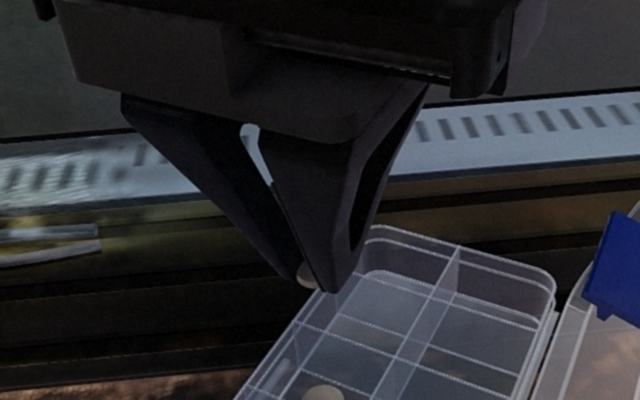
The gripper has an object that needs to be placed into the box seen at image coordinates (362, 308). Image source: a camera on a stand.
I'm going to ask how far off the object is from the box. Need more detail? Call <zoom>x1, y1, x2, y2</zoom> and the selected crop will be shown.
<zoom>110, 40, 470, 400</zoom>
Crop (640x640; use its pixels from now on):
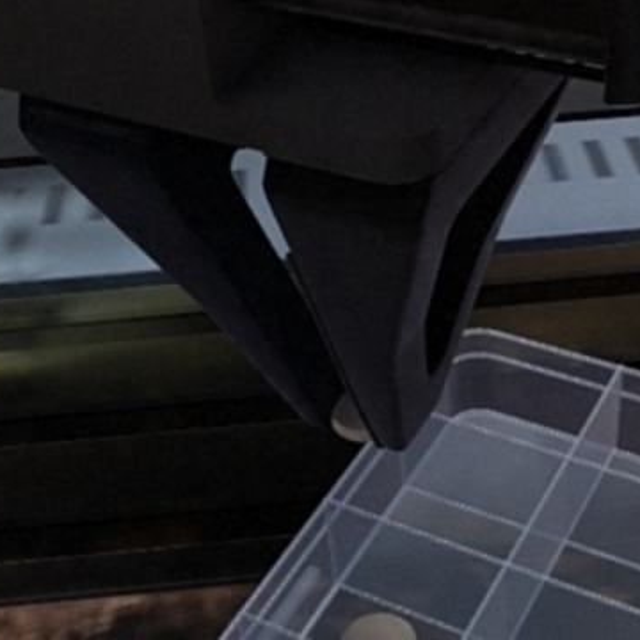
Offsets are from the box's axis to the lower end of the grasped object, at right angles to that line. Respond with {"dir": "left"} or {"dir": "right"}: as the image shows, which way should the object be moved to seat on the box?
{"dir": "right"}
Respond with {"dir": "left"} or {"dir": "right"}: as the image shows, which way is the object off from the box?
{"dir": "left"}
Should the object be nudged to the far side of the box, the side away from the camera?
No
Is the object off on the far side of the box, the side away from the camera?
Yes
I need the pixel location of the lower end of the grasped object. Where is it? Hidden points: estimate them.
x=367, y=422
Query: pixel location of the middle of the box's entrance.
x=448, y=478
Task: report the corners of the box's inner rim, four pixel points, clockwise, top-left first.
x=399, y=406, x=565, y=457, x=505, y=561, x=328, y=498
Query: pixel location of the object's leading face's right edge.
x=403, y=420
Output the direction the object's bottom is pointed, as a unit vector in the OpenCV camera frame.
[0.06, 0.80, 0.59]
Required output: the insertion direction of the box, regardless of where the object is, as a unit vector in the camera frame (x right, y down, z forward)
[0.05, 0.81, 0.59]
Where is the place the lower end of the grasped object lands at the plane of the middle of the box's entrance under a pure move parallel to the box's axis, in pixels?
x=368, y=428
